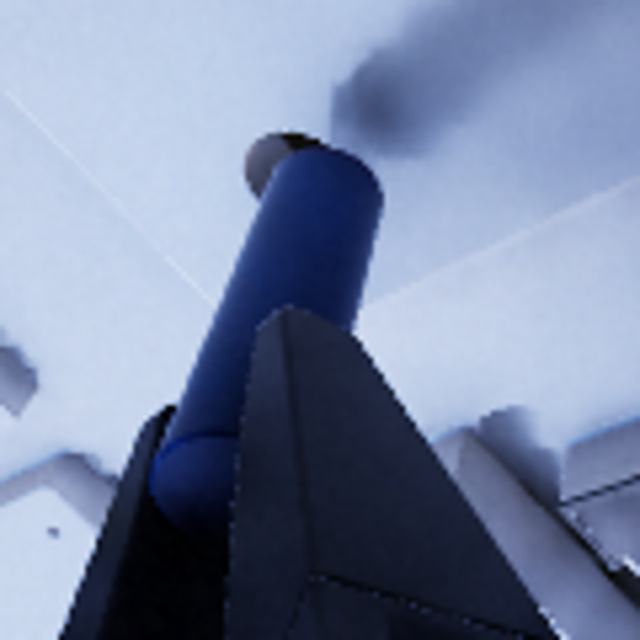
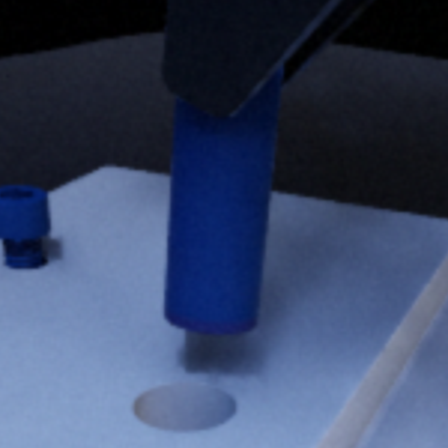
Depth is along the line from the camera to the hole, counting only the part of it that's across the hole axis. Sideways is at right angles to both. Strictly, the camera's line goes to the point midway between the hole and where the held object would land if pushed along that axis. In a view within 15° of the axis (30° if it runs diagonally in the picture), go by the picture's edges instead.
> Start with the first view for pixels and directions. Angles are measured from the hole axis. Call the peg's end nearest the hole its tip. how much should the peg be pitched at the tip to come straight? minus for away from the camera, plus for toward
+7°

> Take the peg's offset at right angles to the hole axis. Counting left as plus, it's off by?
-4.7 mm

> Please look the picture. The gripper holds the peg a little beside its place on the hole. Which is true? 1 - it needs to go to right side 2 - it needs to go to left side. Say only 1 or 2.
2

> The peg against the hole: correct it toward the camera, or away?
away

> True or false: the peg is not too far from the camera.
True

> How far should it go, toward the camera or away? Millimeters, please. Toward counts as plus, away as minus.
-9.8 mm

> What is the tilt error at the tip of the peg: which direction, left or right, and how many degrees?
Left, 5°
